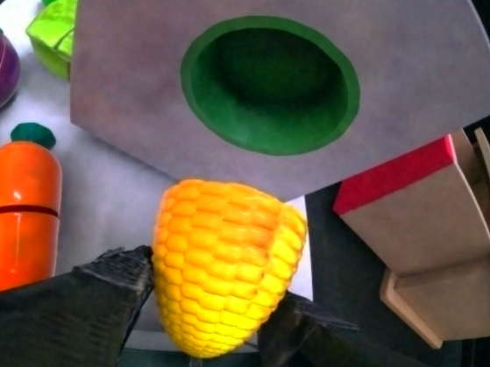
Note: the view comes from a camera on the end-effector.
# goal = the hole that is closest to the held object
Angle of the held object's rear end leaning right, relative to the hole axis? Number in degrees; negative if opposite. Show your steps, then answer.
Leading end at (233, 219)
30 mm back along its center line: (204, 325)
If it were straight, that would be at (203, 325)
The difference has a component of 1.3 px right
At about 4.06 px/mm, that's 1.3 / 4.06 = 0.3 mm
Its rear end leans asin(0.3 / 30) = 1° that way, so its leading end points left
Answer: 1

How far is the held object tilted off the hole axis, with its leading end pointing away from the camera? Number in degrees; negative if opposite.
1

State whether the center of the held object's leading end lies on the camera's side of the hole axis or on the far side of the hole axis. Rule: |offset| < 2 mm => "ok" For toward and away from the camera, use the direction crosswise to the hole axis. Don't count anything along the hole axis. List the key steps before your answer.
Leading end at (233, 219), hole at (267, 97)
Gap along the axis ≈ 25.9 mm
Pushed straight in, it lands at (253, 148)
Its miss has a component of 51.9 px away from the camera
Scale that way ≈ 2.33 px/mm
Offset = 51.9 / 2.33 = 22.3 mm
Answer: far side
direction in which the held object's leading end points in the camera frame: [0.25, -0.85, 0.46]
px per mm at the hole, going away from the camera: 2.9
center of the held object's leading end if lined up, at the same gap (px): (246, 178)
